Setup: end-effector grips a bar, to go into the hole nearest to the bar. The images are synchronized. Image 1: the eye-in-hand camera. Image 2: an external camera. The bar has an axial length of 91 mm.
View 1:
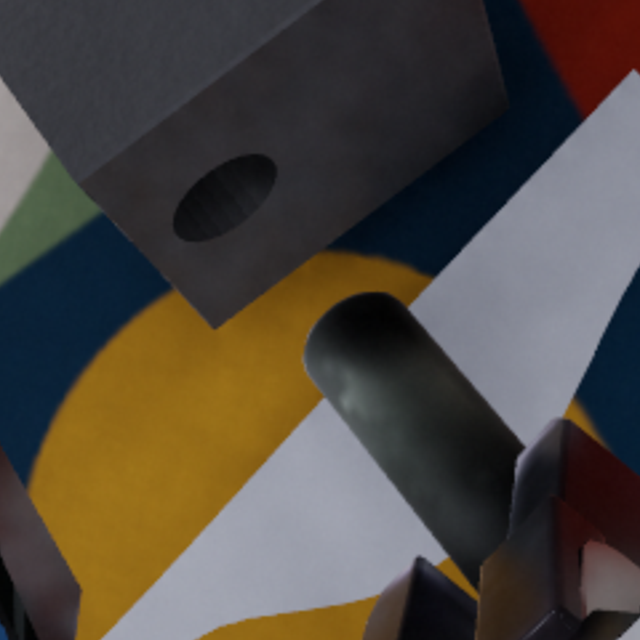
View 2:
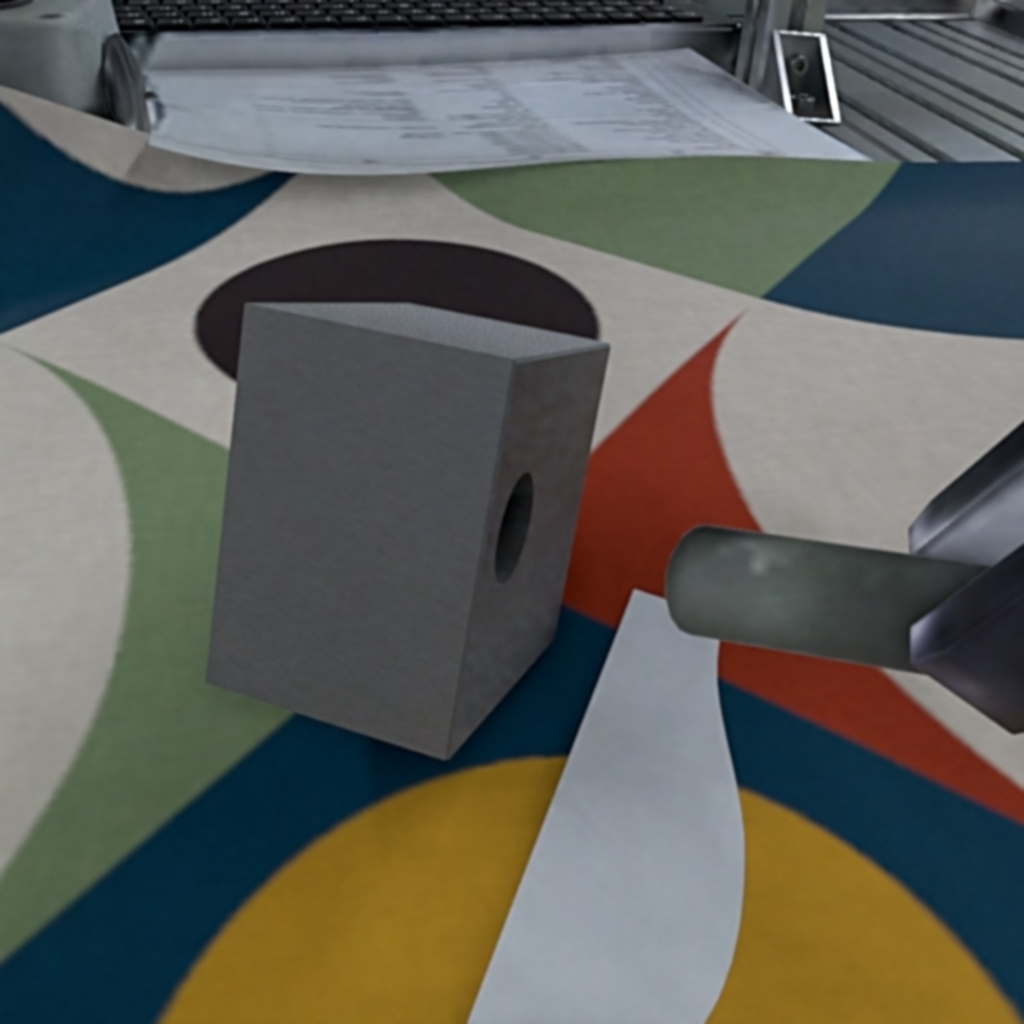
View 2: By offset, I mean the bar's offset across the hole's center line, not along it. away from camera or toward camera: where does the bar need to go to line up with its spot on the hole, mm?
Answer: toward camera, 3 mm
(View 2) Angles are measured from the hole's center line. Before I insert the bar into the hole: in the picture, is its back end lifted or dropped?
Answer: Lifted
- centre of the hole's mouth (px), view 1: (225,198)
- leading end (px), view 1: (336,316)
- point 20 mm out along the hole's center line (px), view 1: (307,306)
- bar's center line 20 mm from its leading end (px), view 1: (427,428)
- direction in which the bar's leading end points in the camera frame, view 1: [-0.53, -0.67, 0.52]
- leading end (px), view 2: (666,575)
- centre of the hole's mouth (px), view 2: (514,528)
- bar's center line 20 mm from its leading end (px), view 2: (808,597)
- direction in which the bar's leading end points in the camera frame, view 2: [-0.95, -0.14, 0.26]
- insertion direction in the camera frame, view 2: [-0.94, -0.23, 0.26]
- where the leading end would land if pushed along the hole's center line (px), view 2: (517,537)
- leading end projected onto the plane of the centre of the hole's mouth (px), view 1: (241,194)
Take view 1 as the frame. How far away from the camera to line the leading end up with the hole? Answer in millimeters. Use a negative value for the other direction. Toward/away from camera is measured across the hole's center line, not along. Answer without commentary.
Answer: -2
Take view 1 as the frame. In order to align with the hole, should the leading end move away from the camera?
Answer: no
